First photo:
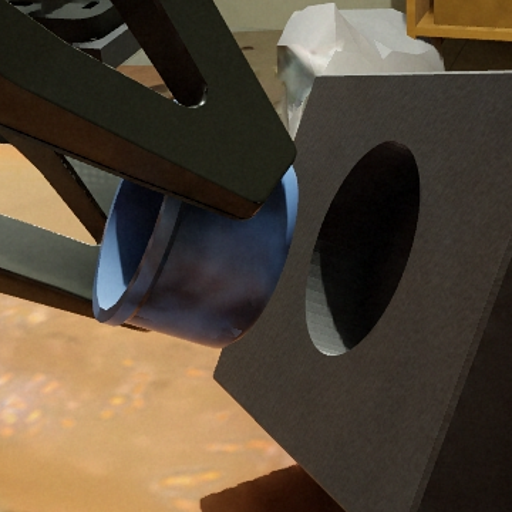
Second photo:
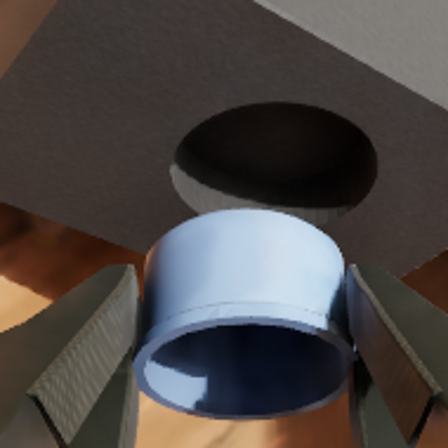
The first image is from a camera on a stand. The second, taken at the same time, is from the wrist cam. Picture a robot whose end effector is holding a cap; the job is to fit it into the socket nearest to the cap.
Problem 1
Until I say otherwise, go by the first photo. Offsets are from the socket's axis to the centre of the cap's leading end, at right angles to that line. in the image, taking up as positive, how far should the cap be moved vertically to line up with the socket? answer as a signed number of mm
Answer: +5.9 mm

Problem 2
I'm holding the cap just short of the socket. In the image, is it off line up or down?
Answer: down

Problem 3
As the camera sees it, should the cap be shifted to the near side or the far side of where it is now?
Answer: the near side
